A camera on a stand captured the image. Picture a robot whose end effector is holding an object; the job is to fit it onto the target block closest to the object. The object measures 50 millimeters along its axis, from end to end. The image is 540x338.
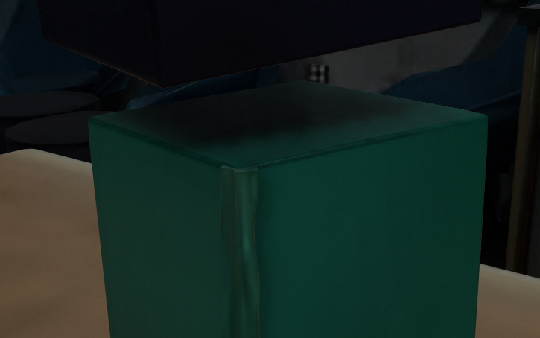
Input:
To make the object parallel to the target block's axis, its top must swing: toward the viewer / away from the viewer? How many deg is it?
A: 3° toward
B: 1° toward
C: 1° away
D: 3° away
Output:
D
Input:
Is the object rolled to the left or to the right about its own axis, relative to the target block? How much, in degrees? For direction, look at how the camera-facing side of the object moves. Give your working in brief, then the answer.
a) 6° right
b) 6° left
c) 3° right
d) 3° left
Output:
Across its lower end, its midline runs from [92, 61] to [378, 7]
Matched to the target block, that would run from [99, 64] to [368, 5]
So it's rolled about 6° to the left
Answer: b
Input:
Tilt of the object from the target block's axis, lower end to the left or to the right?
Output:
right
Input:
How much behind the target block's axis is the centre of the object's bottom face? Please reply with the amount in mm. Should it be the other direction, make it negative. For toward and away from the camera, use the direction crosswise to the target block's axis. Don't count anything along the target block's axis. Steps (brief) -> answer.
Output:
Lower end at [244, 32], target block at [279, 115]
Gap along the axis ≈ 12.0 mm
Pushed straight on, it lands at [246, 111]
Its miss has a component of 6.0 px away from the viewer
Scale that way ≈ 1.33 px/mm
Offset = 6.0 / 1.33 = 4.5 mm
Answer: 4.5
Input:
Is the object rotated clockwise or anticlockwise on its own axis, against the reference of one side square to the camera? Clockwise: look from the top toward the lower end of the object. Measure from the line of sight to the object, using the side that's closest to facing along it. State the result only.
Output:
anticlockwise
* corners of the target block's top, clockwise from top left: [82, 116], [304, 78], [500, 114], [241, 172]
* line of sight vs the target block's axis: 78°
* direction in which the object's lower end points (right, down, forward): [0.10, 0.90, 0.43]
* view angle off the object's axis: 80°
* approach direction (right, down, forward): [0.06, 0.92, 0.39]
